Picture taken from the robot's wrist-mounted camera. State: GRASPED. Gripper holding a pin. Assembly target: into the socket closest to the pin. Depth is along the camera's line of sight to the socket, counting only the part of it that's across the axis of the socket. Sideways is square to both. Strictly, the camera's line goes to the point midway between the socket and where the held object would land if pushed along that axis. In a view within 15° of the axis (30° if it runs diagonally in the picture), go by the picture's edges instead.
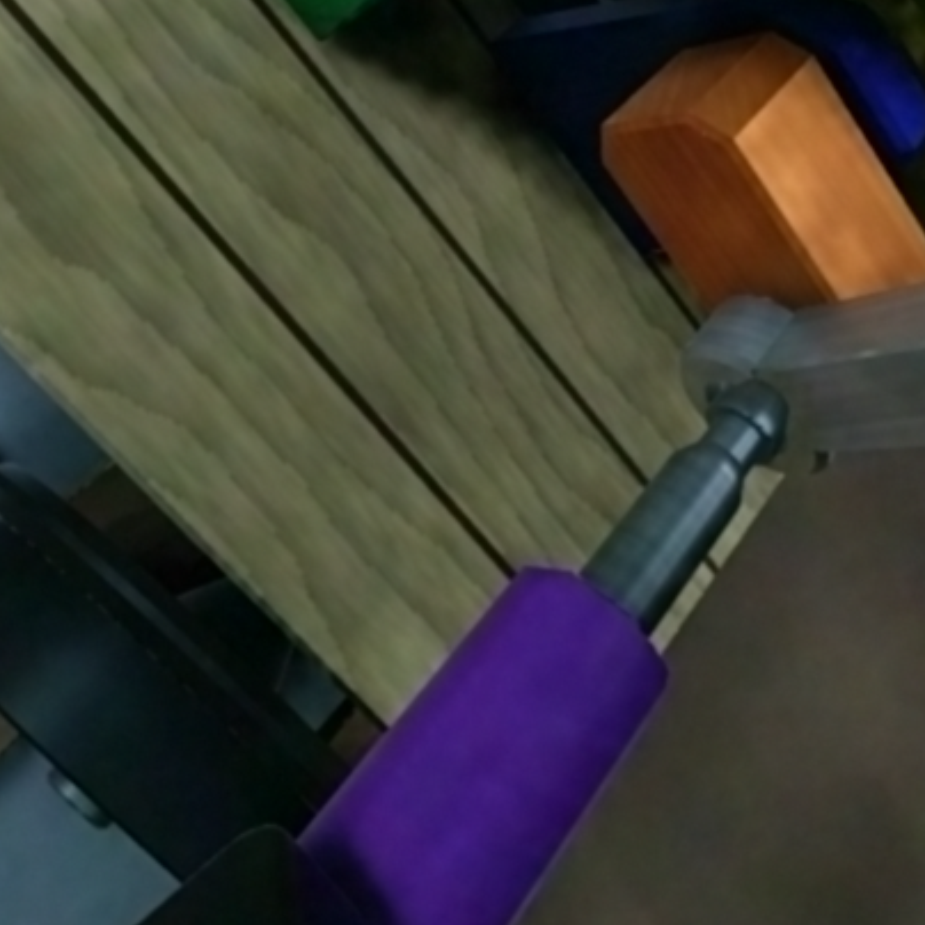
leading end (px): (766,398)
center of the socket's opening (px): (746,417)
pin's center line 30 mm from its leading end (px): (477,789)
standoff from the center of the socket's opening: 2 mm
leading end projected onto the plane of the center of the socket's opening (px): (781,378)
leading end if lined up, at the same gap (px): (732,435)
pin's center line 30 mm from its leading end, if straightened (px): (467,796)
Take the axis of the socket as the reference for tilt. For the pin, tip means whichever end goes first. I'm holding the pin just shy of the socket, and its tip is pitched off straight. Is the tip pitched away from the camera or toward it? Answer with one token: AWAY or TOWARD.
AWAY
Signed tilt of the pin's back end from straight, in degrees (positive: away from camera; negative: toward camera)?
-7°
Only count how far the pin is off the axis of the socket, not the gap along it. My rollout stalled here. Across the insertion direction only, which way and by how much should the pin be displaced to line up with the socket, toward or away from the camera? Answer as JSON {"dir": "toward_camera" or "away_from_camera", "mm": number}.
{"dir": "away_from_camera", "mm": 10}
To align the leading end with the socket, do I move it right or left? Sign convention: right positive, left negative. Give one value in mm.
0
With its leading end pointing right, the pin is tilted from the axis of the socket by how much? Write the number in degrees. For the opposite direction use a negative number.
0
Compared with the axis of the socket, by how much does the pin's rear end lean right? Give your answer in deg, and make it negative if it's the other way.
0
